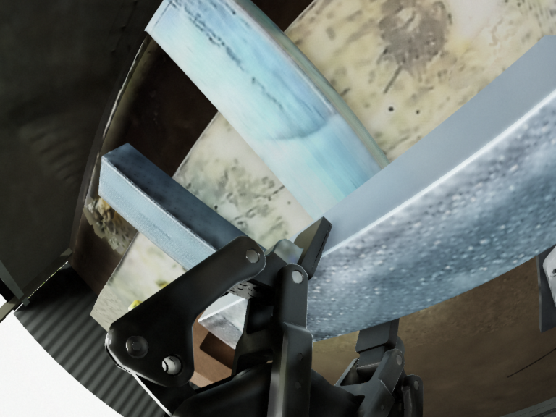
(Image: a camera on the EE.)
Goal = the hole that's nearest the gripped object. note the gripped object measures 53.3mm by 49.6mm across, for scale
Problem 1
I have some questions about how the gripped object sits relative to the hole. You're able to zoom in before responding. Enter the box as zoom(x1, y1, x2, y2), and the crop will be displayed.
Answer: zoom(90, 60, 420, 390)
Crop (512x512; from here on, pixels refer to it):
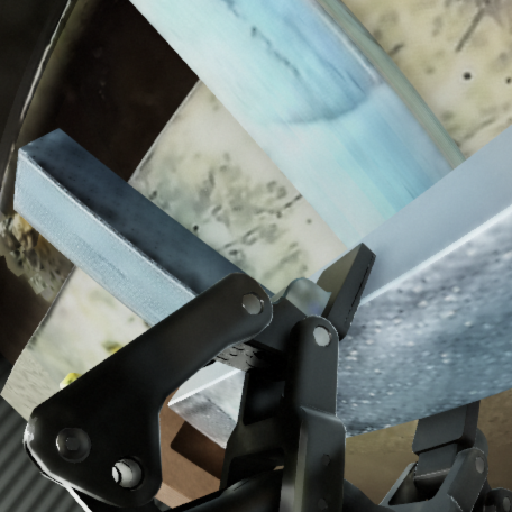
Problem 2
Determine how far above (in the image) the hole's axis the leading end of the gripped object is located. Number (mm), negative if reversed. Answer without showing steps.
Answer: +15.9
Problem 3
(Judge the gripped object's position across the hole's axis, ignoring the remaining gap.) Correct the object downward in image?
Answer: Yes
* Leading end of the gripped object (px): (223, 401)
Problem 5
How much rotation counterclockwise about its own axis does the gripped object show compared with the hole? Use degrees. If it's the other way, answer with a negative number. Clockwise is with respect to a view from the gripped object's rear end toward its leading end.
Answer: -1
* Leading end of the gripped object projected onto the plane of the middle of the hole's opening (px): (207, 413)
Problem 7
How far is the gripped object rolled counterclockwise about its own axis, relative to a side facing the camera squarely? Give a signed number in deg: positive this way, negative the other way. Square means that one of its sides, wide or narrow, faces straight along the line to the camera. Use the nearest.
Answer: +32
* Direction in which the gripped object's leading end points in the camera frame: [-0.56, 0.50, 0.66]
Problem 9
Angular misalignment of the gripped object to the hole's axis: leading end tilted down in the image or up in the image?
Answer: Up
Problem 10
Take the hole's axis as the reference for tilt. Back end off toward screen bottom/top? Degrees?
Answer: Toward screen bottom, 7°
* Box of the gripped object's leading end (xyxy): [166, 344, 273, 459]
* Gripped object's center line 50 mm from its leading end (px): (266, 383)
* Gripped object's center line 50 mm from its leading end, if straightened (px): (263, 371)
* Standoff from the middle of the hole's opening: 25.5 mm
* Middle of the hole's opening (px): (222, 439)
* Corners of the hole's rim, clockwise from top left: (205, 387), (270, 431), (241, 492), (168, 446)
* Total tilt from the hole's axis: 8°
